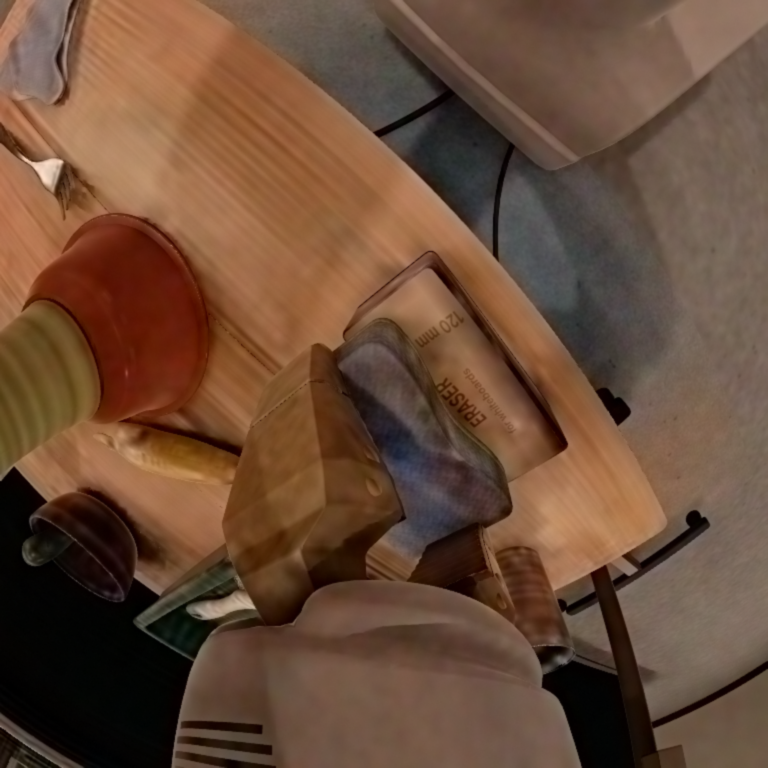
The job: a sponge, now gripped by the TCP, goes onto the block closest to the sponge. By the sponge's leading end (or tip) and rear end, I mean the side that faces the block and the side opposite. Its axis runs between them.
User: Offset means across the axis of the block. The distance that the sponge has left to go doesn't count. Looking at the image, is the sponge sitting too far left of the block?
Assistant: Yes
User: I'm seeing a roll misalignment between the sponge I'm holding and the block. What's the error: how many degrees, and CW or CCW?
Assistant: 3° CW
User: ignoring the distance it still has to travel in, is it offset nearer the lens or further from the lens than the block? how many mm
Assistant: further from the lens, 23.3 mm
